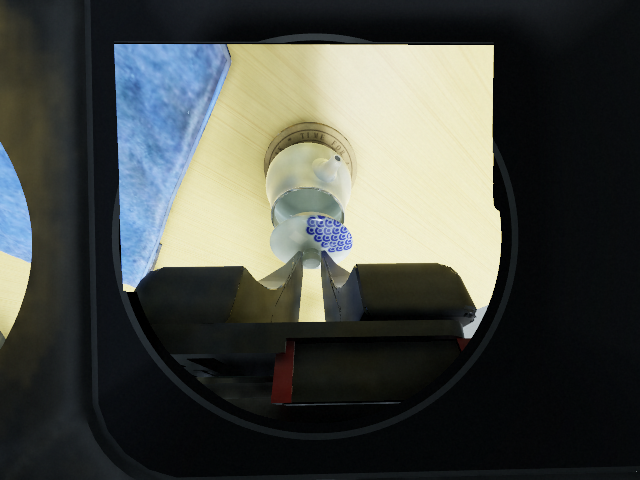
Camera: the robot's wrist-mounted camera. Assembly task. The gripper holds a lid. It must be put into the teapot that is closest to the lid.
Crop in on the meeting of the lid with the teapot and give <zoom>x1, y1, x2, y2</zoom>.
<zoom>220, 140, 360, 280</zoom>
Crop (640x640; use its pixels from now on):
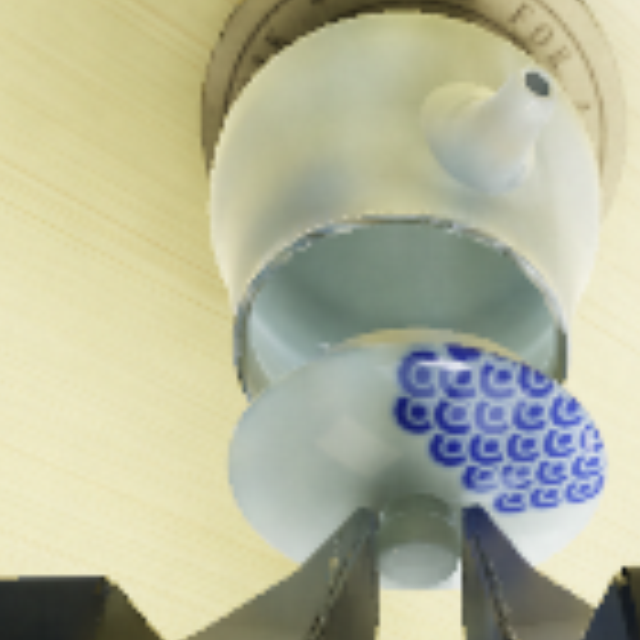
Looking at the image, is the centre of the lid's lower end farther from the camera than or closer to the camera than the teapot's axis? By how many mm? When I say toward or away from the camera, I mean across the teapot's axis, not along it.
3.4 mm farther
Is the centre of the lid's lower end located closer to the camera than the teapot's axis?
No
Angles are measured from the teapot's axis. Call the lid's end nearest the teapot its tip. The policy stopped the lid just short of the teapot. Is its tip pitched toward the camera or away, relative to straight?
Its tip is pitched toward the camera.
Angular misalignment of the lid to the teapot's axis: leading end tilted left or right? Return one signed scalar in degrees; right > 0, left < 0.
0
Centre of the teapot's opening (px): [402, 364]
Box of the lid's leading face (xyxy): [271, 323, 565, 524]
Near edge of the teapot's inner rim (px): [404, 224]
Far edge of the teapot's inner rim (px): [401, 476]
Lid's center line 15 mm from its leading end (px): [417, 502]
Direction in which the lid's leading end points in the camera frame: [-0.01, -0.75, 0.66]
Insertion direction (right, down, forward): [-0.02, -0.70, 0.72]
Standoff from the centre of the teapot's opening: 15.4 mm
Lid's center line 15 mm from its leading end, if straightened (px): [418, 497]
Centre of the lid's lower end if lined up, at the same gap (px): [400, 420]
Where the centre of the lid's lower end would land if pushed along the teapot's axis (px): [419, 379]
